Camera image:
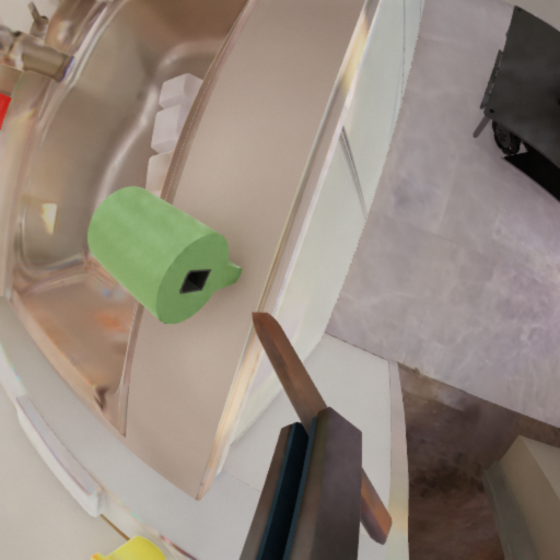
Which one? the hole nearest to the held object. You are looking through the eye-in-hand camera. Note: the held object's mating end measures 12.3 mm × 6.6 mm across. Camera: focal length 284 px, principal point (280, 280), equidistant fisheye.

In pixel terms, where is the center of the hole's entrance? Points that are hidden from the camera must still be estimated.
(195, 281)

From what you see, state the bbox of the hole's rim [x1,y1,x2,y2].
[182, 271, 208, 291]

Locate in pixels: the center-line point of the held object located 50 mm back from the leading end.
(318, 422)

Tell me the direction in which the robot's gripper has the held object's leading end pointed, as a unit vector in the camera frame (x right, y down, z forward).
[-0.46, -0.81, 0.36]

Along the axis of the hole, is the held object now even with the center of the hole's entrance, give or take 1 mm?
No

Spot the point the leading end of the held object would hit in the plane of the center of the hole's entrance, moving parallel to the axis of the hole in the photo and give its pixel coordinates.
(192, 266)

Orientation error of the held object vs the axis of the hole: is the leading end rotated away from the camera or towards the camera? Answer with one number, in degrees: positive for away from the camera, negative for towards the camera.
4

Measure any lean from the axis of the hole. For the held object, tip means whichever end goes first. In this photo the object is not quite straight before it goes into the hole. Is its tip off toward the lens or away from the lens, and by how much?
Away from the lens, 4°

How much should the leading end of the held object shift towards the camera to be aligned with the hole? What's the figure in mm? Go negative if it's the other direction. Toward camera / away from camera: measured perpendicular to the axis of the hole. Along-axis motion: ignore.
-10

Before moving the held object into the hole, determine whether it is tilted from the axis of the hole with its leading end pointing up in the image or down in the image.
Up

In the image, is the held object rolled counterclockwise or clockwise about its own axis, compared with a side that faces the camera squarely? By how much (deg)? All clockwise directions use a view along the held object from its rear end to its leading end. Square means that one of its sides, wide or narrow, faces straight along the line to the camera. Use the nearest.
Counterclockwise, 30°

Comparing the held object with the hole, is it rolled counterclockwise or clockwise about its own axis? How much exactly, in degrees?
0°
